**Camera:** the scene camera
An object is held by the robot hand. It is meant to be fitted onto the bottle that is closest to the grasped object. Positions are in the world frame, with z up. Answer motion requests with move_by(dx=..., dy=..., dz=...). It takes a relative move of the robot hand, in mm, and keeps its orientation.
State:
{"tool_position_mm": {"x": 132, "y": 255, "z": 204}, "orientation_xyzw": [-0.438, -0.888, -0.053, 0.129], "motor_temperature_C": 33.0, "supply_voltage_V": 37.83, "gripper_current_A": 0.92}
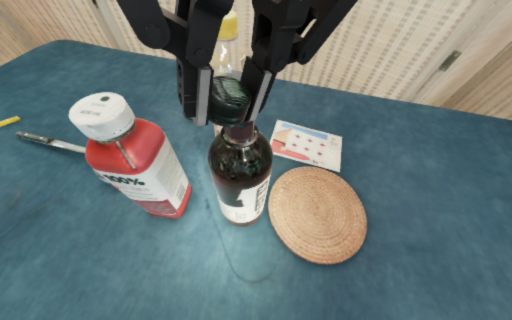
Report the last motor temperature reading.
33.0 C

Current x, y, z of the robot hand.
{"x": 132, "y": 255, "z": 204}

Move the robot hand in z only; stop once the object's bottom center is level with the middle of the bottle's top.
move_by(dx=0, dy=0, dz=-11)
